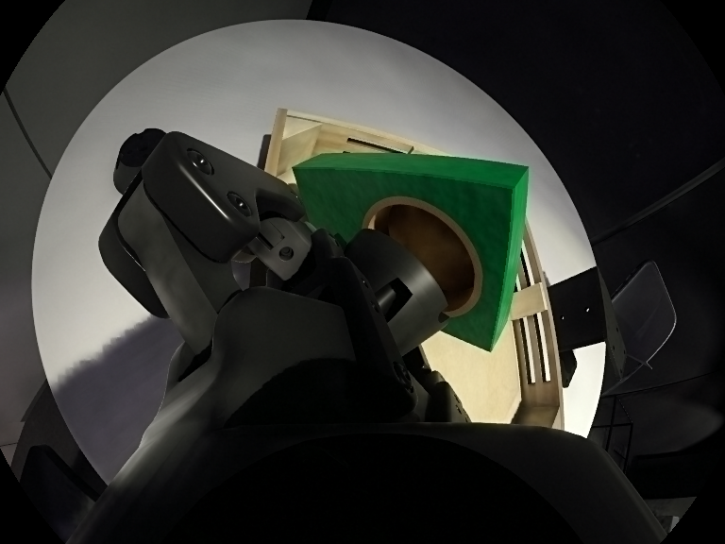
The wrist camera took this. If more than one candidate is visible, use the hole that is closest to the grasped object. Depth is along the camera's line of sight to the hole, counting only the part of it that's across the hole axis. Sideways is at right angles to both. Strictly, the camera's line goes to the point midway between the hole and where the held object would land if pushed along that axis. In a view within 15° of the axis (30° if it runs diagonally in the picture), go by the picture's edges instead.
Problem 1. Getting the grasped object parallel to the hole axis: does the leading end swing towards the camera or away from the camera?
away

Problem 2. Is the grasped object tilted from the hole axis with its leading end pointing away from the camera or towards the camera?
towards

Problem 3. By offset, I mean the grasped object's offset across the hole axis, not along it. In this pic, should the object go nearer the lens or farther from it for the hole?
Nearer

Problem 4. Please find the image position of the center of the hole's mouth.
(416, 263)

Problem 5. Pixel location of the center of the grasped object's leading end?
(398, 281)

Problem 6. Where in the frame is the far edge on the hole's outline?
(391, 287)

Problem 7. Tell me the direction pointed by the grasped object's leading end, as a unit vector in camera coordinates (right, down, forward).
[0.72, -0.63, 0.29]

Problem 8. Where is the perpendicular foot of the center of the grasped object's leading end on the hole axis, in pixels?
(402, 276)
